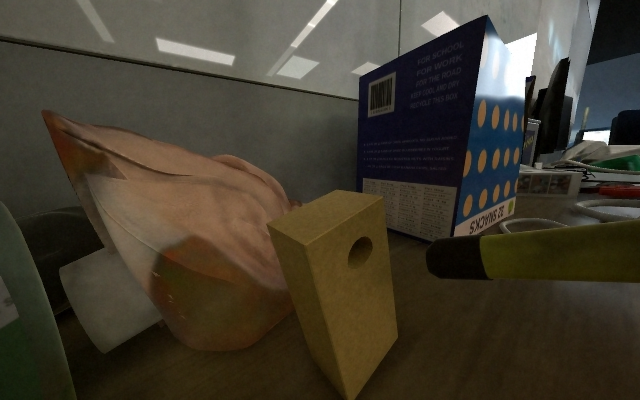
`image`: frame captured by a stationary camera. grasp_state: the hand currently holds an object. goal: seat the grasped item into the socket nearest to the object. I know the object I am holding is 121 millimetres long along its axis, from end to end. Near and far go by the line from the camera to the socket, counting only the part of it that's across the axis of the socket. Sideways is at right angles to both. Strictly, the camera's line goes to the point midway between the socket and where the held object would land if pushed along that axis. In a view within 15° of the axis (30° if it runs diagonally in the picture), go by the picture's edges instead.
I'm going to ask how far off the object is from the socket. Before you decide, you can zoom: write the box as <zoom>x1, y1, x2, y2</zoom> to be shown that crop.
<zoom>280, 40, 640, 400</zoom>
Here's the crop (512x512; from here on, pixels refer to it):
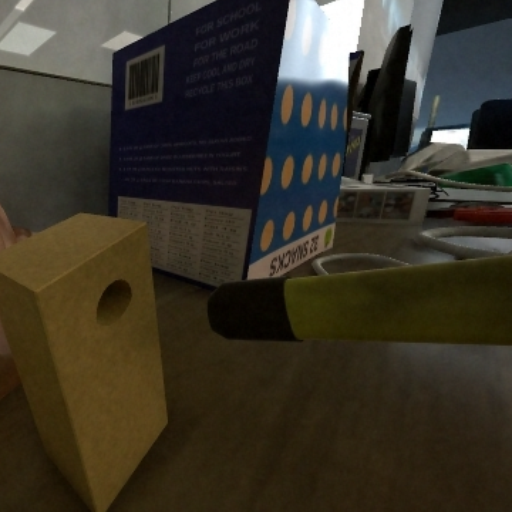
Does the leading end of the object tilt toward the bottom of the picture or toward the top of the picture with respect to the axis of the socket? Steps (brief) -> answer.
Leading end at [216, 310]
30 mm back along its center line: [451, 309]
If it were straight, that would be at [458, 394]
The difference has a component of 76.6 px toward the top of the picture
At about 7.47 px/mm, that's 76.6 / 7.47 = 10.3 mm
Its back end leans asin(10.3 / 30) = 20° that way, so its leading end points toward the bottom of the picture
Final answer: down
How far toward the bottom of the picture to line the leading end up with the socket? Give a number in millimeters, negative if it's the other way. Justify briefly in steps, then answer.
Leading end at [216, 310], socket at [114, 302]
Gap along the axis ≈ 25.3 mm
Pushed straight in, it lands at [121, 278]
Its miss has a component of 25.4 px toward the top of the picture
Scale that way ≈ 3.52 px/mm
Offset = 25.4 / 3.52 = 7.2 mm
Final answer: 7.2
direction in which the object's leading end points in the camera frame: [-0.62, 0.23, 0.75]
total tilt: 21 degrees
